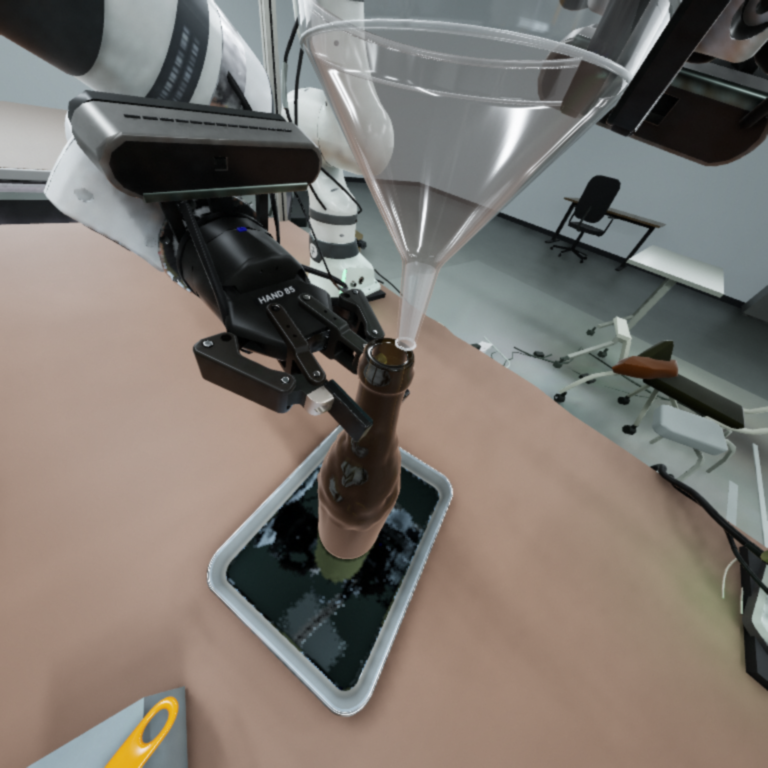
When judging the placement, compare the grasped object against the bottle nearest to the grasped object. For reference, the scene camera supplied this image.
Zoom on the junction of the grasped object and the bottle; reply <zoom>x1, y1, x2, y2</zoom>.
<zoom>340, 270, 470, 400</zoom>
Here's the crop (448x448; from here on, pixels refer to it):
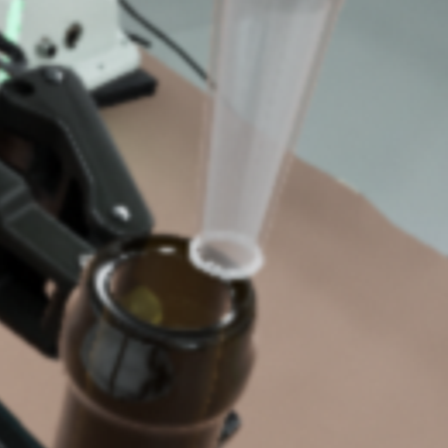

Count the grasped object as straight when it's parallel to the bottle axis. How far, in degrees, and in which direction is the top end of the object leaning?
4° to the left

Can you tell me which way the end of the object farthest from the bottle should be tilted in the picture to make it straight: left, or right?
Right

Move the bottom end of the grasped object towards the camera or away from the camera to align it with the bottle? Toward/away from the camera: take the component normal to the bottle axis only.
towards

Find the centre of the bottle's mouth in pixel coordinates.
[172, 285]

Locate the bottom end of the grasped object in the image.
[224, 258]

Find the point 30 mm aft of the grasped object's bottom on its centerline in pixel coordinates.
[259, 84]

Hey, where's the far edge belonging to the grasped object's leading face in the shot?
[229, 237]

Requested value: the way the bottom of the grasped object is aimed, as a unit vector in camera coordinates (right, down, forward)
[-0.11, 0.72, 0.68]

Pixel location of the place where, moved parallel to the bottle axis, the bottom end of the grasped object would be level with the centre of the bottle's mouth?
[221, 269]
